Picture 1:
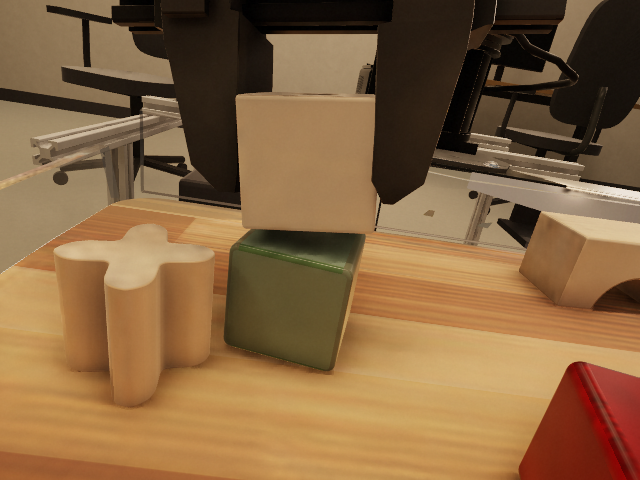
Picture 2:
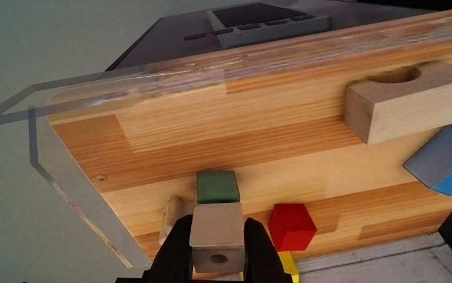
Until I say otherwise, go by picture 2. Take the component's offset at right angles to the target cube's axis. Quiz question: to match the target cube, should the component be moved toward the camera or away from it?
Away from it

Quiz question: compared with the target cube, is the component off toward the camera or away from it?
Toward it

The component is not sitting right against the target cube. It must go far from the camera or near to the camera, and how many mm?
Far from the camera, by 3.3 mm.

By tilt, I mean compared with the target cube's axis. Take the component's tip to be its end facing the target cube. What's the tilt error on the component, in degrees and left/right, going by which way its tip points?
8° right

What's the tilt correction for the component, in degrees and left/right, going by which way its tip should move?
8° left

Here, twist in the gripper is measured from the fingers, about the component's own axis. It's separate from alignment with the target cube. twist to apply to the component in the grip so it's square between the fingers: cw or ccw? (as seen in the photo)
cw

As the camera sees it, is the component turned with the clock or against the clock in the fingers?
against

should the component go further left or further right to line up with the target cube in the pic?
further left

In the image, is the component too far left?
No

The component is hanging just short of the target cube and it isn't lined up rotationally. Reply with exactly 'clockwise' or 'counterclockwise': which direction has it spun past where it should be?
counterclockwise
